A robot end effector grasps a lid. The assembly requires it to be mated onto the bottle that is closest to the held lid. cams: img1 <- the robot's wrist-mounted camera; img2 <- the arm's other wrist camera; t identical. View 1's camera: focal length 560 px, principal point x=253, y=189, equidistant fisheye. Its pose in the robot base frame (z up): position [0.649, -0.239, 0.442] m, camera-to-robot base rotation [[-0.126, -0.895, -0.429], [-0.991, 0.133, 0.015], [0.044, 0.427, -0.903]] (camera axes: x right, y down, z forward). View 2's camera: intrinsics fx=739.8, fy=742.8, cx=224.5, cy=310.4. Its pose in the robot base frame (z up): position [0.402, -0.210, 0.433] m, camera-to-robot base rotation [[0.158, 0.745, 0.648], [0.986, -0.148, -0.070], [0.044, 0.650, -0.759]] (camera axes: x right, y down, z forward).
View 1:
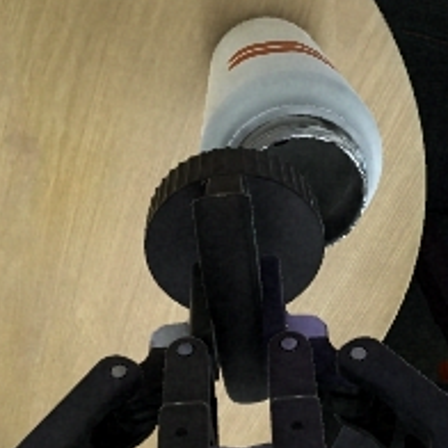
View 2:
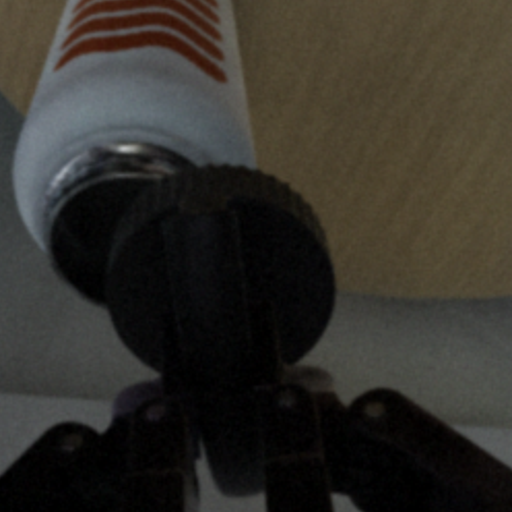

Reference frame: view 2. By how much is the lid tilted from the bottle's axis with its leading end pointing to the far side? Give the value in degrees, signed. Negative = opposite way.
5.7
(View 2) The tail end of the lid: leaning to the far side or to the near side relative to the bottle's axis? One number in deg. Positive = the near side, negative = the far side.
5.7
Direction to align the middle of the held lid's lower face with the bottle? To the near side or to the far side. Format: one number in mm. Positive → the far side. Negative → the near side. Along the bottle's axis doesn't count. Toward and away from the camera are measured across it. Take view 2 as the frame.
6
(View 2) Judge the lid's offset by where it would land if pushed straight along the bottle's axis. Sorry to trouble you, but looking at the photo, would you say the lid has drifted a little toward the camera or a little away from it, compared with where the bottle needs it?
toward
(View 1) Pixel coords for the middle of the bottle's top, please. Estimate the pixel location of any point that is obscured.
x=301, y=197
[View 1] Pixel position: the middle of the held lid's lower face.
x=233, y=222
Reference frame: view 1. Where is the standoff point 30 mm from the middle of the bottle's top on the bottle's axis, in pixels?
x=310, y=232
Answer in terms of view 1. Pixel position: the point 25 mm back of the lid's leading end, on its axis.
x=235, y=261
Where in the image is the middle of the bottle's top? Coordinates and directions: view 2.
x=132, y=249
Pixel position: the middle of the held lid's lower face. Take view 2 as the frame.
x=219, y=264
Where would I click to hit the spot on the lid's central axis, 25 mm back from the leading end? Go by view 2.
x=221, y=309
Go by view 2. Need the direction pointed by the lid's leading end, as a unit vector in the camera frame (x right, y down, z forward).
[-0.03, -0.57, 0.82]
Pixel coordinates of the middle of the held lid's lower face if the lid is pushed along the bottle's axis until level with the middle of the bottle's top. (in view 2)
x=218, y=236
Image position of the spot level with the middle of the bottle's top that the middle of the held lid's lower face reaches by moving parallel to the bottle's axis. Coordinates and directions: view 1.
x=233, y=205
